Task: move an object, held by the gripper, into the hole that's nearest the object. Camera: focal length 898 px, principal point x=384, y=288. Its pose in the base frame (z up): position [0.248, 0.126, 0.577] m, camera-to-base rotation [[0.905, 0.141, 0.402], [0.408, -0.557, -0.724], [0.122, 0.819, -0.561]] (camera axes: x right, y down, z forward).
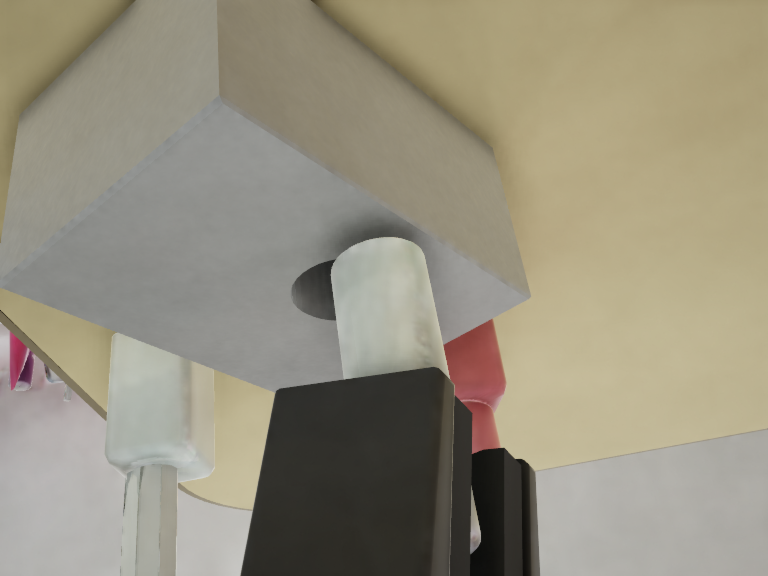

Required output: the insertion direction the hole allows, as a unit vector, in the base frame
[0.00, 0.00, -1.00]
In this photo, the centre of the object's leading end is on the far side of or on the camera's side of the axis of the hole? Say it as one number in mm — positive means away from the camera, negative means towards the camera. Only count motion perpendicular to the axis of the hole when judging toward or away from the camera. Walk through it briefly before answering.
Leading end at x=376, y=259, hole at x=345, y=290
Gap along the axis ≈ 3.0 mm
Pushed straight in, it lands at x=374, y=244
Its miss has a component of 41.9 px towards the camera
Scale that way ≈ 3.56 px/mm
Offset = 41.9 / 3.56 = 11.8 mm
So: -11.8
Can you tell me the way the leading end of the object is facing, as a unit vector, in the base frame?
[-0.02, -0.02, -1.00]
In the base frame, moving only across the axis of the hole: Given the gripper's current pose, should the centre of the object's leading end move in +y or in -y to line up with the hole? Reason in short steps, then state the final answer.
Move right ≈ -5.7 mm, along [0.89, 0.46, 0.00]
Move away from the camera ≈ 11.8 mm, along [0.46, -0.89, 0.00]
y: -5.7 × 0.46 + 11.8 × -0.89 = -13.1 mm
So: -y
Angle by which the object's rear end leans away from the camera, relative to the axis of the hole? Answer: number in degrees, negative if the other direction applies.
0
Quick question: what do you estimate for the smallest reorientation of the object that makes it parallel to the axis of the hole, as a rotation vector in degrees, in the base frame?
[1, -1, 0]
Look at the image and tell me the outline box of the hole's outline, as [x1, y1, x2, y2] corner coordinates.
[290, 257, 398, 320]
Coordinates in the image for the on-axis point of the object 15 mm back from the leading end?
x=391, y=340
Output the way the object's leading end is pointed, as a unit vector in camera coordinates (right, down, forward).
[-0.15, -0.81, 0.56]
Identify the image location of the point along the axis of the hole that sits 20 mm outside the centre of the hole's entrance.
x=357, y=395
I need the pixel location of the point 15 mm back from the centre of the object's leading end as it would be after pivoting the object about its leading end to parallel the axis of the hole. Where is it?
x=388, y=341
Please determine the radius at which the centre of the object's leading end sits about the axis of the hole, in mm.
13.1 mm
